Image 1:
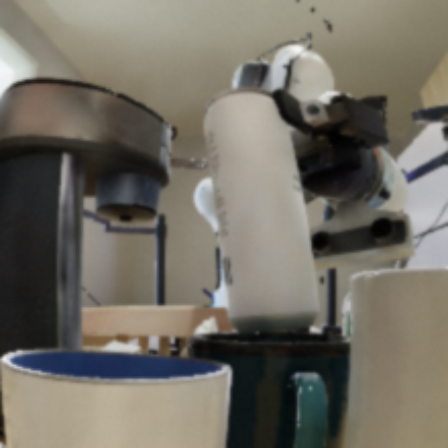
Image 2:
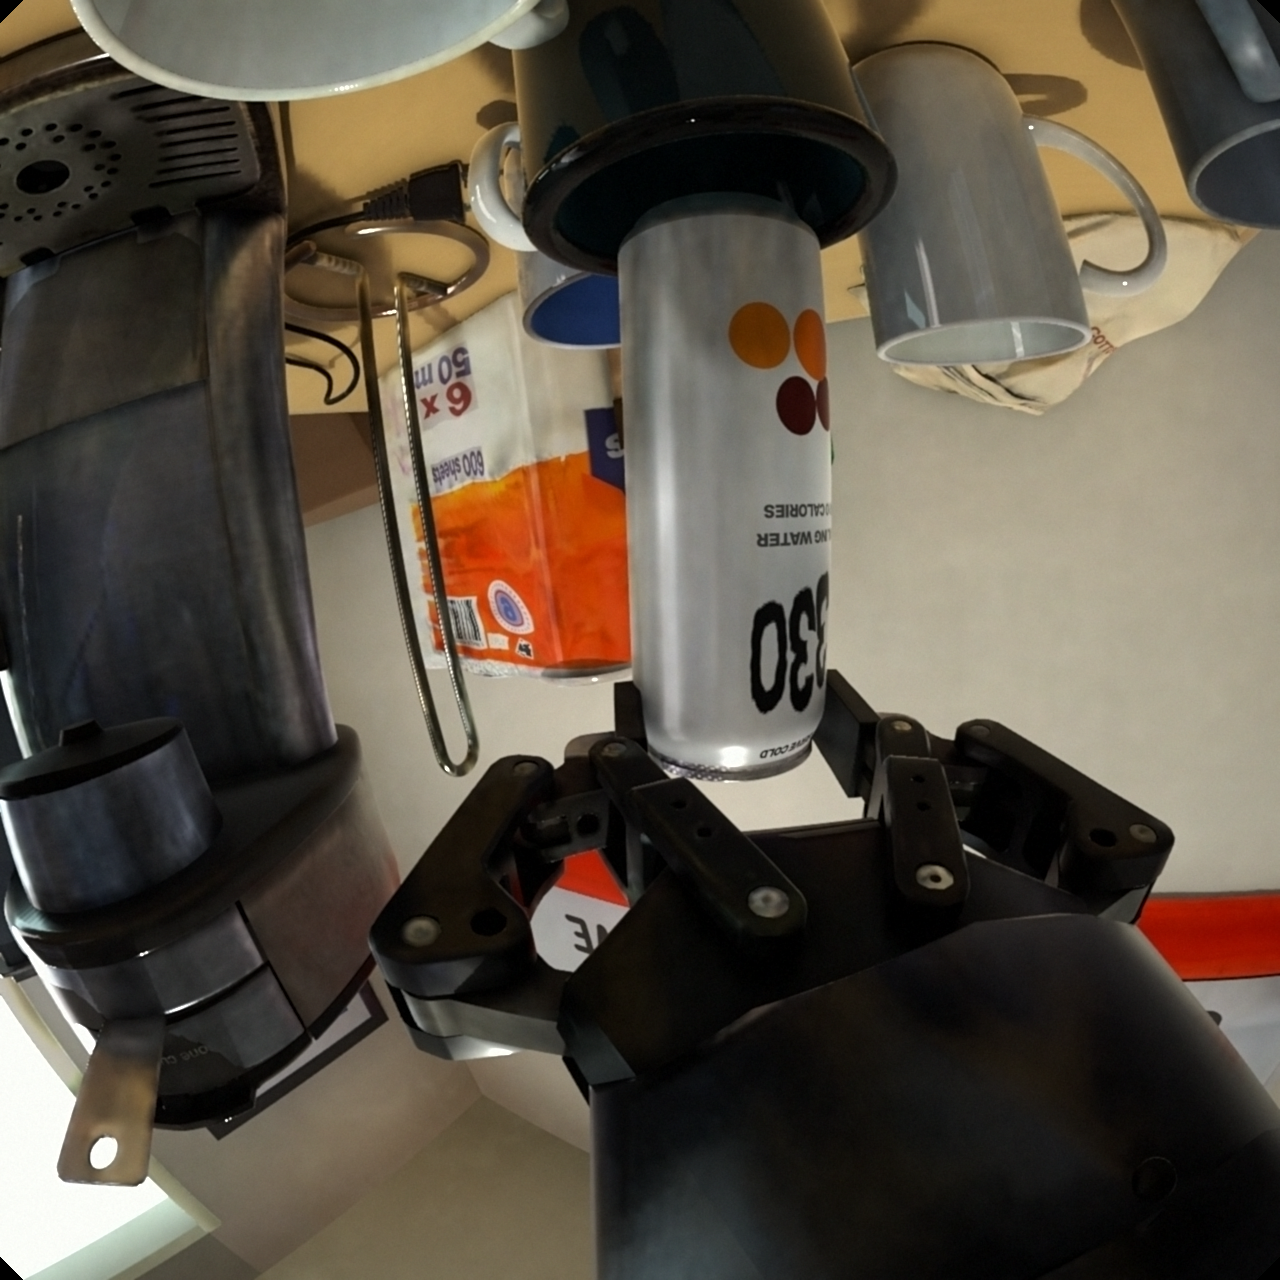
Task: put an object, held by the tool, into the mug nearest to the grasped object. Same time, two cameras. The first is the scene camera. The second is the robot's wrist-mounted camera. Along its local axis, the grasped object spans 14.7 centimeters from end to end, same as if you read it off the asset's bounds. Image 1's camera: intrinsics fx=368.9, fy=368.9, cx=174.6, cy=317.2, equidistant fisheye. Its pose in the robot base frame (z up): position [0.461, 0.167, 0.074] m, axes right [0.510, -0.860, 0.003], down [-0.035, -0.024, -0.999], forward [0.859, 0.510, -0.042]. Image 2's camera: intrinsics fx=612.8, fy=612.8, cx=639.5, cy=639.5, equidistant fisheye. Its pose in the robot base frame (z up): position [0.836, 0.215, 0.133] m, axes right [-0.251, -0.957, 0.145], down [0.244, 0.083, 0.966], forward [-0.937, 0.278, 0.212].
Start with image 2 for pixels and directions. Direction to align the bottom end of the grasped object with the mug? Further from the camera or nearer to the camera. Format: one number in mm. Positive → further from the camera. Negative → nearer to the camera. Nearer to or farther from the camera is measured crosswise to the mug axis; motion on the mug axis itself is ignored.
0
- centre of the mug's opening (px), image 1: (273, 337)
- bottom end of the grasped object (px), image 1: (275, 329)
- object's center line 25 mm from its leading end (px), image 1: (271, 287)
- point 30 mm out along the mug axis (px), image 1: (274, 286)
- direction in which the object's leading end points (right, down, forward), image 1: [0.08, 1.00, -0.02]
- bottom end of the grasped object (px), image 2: (717, 227)
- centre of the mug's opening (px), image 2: (711, 214)
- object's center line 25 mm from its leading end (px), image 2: (723, 308)
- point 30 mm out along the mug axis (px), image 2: (730, 310)
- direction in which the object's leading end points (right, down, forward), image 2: [-0.05, -0.97, -0.23]
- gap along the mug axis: 5 mm
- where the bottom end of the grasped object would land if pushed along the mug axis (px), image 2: (714, 213)
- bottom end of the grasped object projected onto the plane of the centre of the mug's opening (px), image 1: (275, 337)
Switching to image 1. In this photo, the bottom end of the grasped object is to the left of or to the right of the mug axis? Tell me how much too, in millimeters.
1 mm right
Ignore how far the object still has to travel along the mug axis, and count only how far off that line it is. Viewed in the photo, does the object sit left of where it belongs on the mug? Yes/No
No
